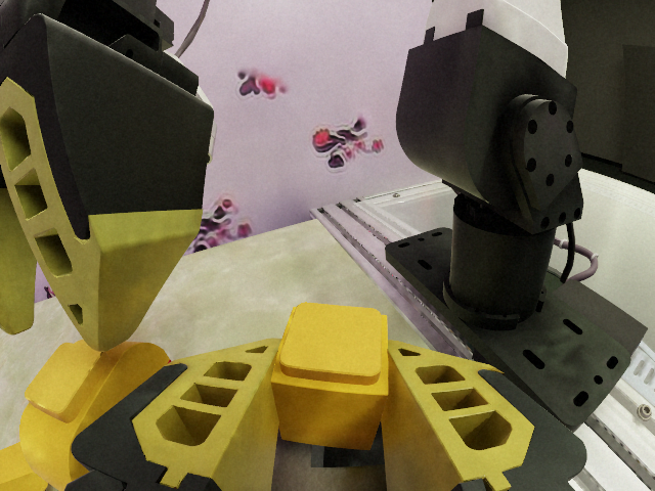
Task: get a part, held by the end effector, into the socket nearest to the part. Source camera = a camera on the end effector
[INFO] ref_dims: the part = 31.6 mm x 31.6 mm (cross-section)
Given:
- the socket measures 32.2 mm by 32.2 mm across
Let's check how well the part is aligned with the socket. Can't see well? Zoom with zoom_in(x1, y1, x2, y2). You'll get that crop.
zoom_in(220, 240, 470, 490)
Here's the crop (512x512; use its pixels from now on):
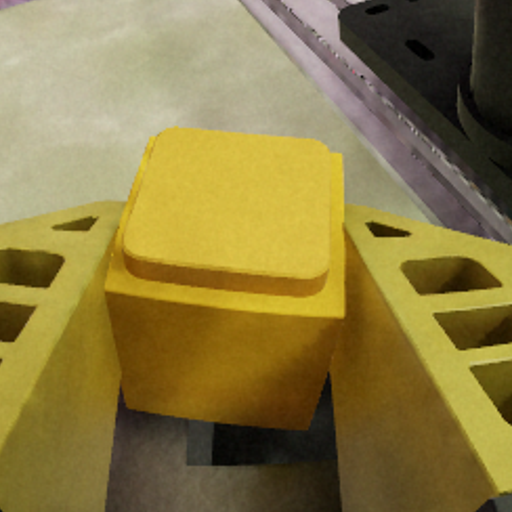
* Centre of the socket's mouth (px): [278, 384]
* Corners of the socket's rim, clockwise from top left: [197, 320], [358, 307], [377, 454], [185, 465]
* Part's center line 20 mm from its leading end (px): [230, 289]
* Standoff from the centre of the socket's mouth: 3.1 mm
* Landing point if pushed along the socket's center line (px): [230, 356]
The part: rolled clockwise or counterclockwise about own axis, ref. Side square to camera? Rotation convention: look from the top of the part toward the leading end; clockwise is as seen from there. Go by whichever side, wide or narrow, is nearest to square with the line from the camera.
Clockwise
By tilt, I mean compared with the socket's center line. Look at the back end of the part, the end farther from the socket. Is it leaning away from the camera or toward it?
Toward it
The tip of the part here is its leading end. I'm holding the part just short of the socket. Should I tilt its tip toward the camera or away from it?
Toward the camera.
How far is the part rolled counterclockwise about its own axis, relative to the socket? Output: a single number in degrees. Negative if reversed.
-6
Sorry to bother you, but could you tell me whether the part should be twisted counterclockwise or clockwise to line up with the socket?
Counterclockwise
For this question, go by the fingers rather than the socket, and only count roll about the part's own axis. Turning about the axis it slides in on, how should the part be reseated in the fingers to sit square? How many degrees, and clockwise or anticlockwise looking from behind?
7 degrees anticlockwise
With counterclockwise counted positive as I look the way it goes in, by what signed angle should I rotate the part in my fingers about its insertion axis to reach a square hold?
7°
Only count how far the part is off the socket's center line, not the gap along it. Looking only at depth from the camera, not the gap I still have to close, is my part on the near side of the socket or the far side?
It's on the far side.
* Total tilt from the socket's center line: 10 degrees
